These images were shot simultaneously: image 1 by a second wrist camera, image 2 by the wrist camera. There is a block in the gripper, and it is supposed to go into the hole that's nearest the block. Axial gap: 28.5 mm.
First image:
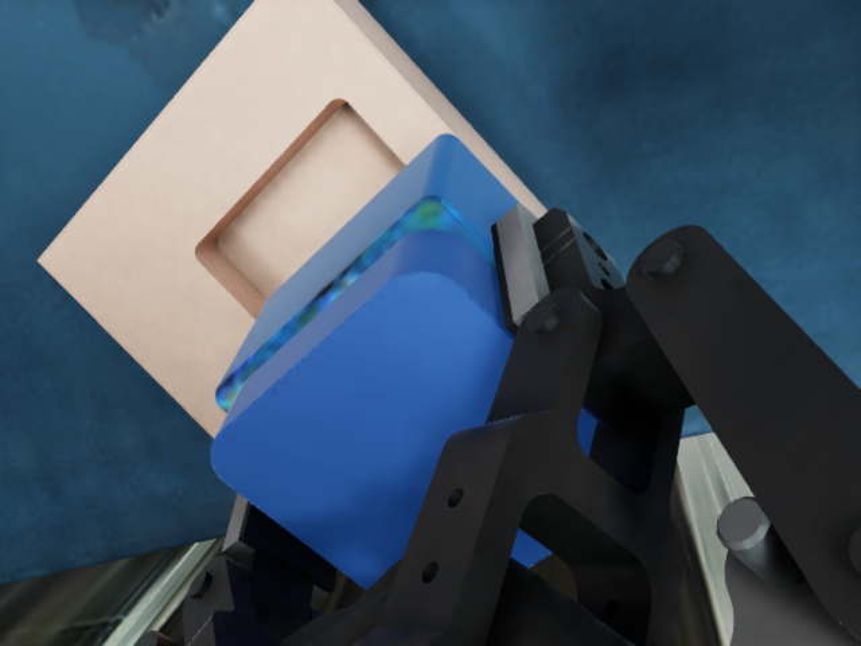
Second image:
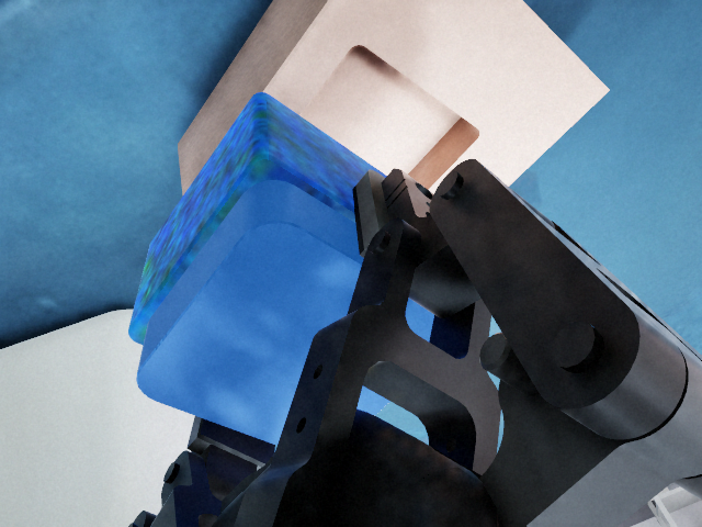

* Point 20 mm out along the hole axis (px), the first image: (319, 277)
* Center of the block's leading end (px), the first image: (444, 311)
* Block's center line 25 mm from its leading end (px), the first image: (437, 365)
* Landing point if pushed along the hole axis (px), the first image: (460, 283)
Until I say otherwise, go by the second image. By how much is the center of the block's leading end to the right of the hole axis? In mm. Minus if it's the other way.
-33.2
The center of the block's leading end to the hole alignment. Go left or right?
Right
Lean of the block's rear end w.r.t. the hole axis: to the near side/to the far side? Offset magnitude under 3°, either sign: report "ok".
Near side
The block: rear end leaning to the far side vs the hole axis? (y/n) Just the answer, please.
No
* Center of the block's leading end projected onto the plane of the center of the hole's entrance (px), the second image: (272, 172)
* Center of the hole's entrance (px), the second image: (365, 160)
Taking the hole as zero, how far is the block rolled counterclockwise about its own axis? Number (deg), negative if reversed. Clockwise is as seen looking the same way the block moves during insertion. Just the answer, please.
-1
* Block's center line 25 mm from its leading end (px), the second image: (291, 270)
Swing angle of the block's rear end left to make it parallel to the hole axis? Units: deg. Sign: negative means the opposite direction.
-4
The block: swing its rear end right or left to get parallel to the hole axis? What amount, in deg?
4° right
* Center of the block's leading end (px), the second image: (287, 224)
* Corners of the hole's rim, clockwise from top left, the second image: (356, 40), (483, 132), (372, 247), (242, 189)
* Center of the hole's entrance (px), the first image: (341, 261)
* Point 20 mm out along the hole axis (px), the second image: (381, 194)
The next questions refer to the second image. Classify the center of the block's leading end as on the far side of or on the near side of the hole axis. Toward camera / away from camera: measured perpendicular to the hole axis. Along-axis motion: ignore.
Near side
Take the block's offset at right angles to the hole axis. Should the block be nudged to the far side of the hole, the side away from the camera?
Yes
